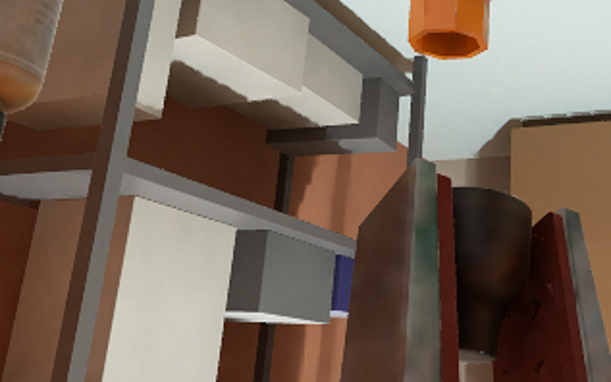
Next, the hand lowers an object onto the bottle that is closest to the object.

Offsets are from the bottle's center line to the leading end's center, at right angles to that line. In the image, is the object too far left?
No
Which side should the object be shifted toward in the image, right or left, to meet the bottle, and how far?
Left, 6.2 mm
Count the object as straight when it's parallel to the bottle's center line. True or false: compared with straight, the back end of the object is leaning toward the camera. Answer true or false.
true
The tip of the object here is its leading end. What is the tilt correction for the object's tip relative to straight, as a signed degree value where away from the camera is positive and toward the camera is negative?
-10°
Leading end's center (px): (475, 208)
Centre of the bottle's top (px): (447, 44)
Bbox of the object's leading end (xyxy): [419, 185, 532, 228]
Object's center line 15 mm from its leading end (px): (468, 294)
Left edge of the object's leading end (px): (419, 202)
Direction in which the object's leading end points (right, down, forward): [0.12, -0.86, 0.49]
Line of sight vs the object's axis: 68°
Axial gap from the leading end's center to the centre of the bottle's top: 30.2 mm
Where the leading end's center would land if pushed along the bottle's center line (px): (481, 46)
